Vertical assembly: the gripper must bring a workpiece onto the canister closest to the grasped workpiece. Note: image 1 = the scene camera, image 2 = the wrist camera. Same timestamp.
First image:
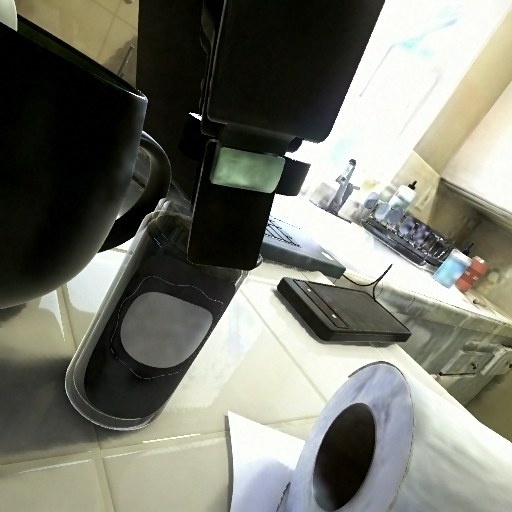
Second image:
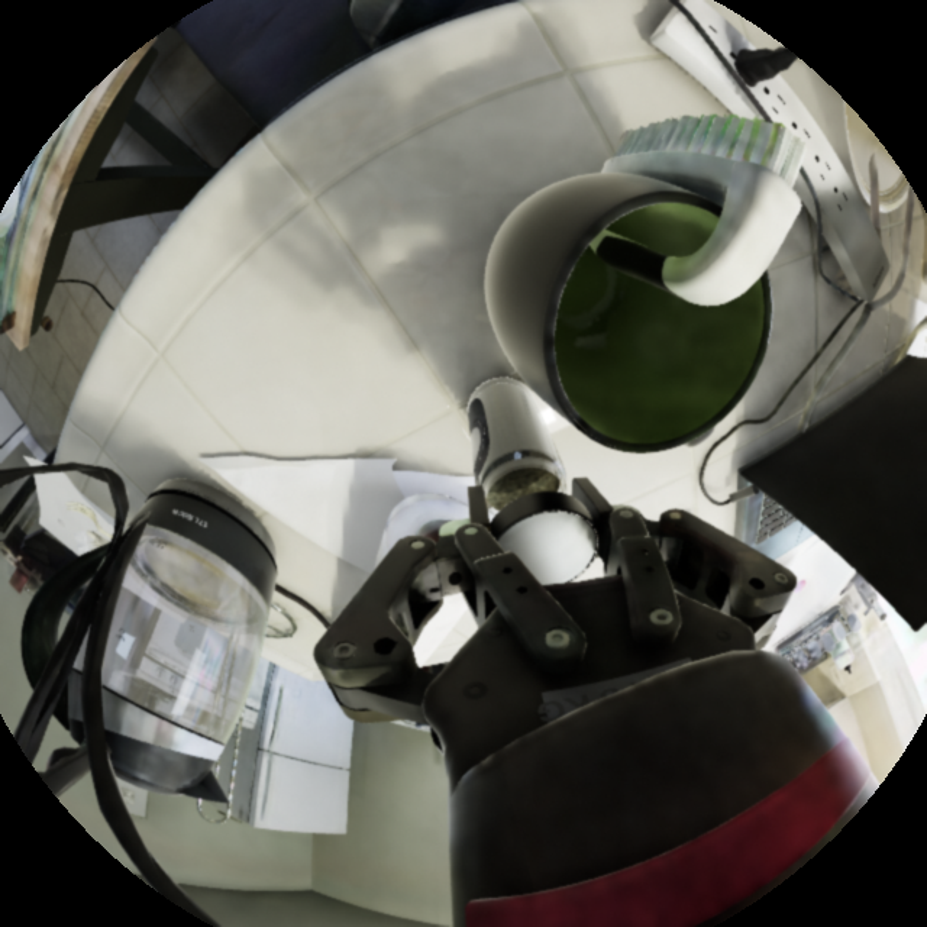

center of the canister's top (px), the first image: [202, 238]
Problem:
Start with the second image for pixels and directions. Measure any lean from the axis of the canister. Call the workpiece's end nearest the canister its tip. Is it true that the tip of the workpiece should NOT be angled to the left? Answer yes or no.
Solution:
yes
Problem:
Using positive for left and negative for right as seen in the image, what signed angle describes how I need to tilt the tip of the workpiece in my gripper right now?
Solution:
-2°
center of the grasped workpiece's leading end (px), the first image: [239, 170]
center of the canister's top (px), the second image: [523, 490]
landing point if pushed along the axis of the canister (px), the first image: [201, 236]
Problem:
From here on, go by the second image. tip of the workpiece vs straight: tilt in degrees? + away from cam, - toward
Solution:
+9°
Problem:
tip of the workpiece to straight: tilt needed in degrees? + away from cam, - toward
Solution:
-9°
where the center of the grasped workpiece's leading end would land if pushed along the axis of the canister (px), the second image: [527, 489]
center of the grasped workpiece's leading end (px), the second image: [539, 536]
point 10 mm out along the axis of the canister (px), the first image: [215, 216]
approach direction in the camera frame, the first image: [-0.51, 0.81, 0.29]
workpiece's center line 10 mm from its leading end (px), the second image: [544, 552]
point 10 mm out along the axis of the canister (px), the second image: [526, 505]
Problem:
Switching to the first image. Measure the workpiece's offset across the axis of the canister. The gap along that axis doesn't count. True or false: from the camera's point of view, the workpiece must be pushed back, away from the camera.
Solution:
False
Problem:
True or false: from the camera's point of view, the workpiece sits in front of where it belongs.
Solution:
False
